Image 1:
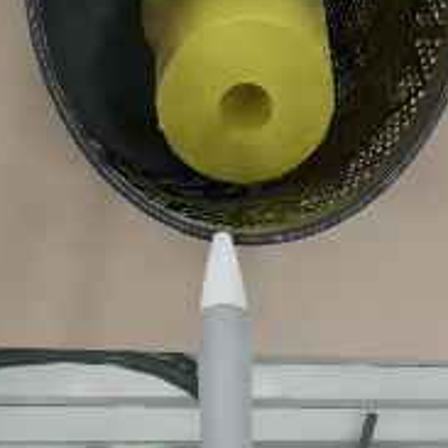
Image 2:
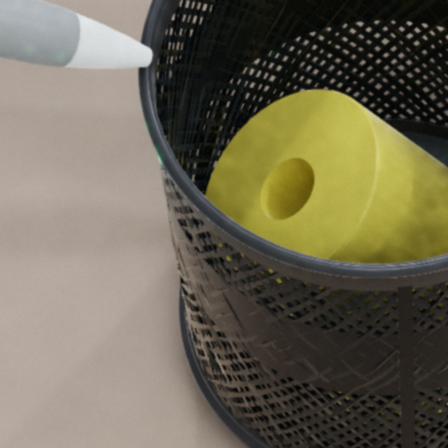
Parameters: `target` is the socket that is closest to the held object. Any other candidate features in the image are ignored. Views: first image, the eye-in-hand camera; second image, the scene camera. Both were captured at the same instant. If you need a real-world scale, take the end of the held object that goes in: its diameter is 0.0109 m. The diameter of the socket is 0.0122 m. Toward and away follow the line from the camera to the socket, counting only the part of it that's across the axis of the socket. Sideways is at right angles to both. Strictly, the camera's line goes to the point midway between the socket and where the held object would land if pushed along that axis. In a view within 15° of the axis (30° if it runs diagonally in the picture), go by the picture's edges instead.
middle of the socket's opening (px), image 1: (245, 108)
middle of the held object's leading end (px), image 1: (222, 235)
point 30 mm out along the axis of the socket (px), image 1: (251, 204)
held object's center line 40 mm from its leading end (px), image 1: (226, 433)
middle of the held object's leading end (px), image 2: (148, 57)
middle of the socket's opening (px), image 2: (287, 188)
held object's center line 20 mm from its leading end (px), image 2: (44, 34)
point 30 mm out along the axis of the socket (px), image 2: (184, 119)
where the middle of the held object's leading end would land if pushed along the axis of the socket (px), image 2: (291, 155)
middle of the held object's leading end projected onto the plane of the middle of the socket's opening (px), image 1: (217, 98)
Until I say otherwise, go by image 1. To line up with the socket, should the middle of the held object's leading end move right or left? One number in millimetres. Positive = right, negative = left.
6.2
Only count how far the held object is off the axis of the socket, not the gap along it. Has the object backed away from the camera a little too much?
No
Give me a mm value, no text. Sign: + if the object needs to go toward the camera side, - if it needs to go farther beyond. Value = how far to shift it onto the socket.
-2.8
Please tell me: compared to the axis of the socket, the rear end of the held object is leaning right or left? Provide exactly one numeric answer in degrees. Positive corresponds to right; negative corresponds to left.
-1
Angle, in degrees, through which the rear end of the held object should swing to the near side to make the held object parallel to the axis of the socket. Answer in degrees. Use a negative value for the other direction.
23
